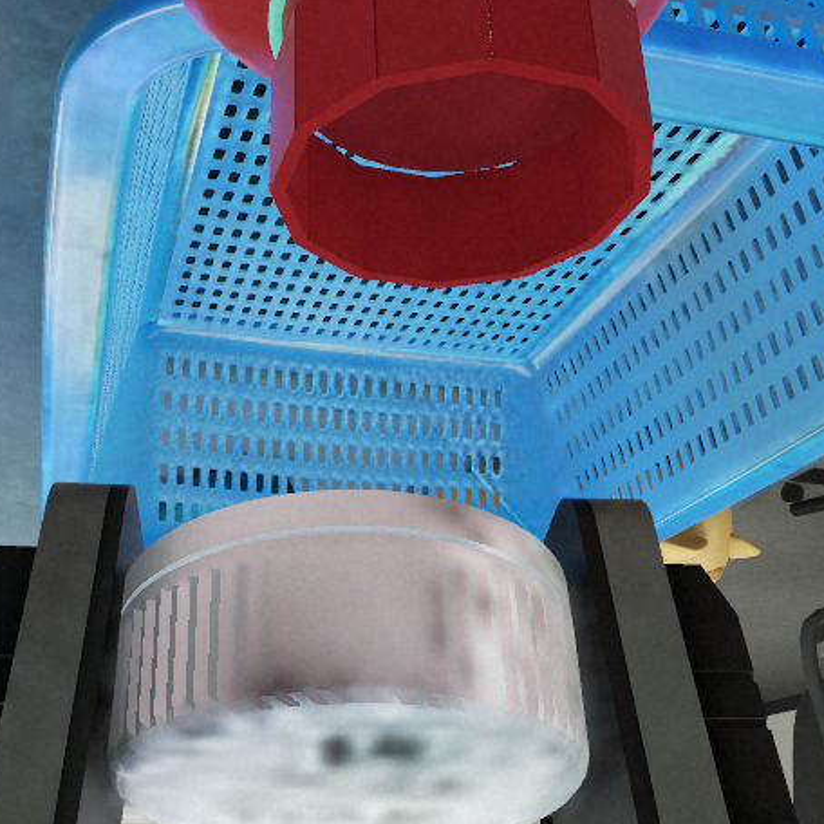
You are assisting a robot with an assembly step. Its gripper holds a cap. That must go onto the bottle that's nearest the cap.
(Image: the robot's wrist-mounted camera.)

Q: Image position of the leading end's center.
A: (343, 611)
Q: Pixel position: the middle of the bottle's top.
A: (460, 192)
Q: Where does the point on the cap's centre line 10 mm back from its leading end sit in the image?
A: (346, 716)
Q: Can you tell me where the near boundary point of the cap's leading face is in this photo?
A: (324, 490)
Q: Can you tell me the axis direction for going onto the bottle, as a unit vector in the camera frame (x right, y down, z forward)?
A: [-0.01, -0.93, 0.36]
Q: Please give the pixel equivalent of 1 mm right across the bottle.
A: 11.2
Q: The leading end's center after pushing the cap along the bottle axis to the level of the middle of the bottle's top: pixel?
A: (337, 276)
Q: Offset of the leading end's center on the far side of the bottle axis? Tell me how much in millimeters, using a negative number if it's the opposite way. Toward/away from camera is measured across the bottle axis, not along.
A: +13.4
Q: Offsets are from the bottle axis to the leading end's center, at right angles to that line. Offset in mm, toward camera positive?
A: -13.4 mm
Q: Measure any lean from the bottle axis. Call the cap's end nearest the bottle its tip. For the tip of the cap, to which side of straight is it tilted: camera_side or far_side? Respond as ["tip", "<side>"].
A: ["tip", "far_side"]
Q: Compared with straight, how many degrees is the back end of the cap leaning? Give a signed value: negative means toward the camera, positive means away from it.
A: -14°
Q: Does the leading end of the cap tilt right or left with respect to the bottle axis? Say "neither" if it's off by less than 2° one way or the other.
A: neither
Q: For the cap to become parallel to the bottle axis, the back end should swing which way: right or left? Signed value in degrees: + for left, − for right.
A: +1
